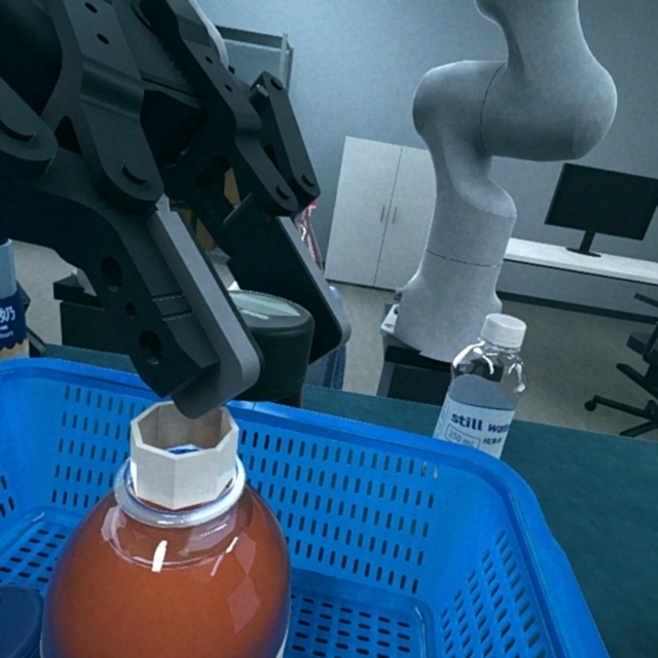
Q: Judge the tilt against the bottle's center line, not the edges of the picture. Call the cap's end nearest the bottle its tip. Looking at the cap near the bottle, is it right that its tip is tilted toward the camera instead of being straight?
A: Yes
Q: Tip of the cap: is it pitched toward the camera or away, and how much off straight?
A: Toward, 2°
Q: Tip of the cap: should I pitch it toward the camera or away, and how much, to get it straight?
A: Away, 2°
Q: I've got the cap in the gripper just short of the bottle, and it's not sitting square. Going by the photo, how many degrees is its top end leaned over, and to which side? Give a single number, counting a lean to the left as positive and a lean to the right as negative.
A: -3°
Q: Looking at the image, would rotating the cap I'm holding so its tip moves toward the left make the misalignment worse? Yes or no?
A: Yes
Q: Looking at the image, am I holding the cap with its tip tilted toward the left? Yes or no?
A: Yes
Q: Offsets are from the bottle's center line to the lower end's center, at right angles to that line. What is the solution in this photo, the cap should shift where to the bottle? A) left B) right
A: A
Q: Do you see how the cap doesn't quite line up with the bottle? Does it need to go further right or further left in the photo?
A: It needs to go further left.
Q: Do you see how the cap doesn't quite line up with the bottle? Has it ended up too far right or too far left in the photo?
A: It's ended up too far right.
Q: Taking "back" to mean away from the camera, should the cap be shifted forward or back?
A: forward
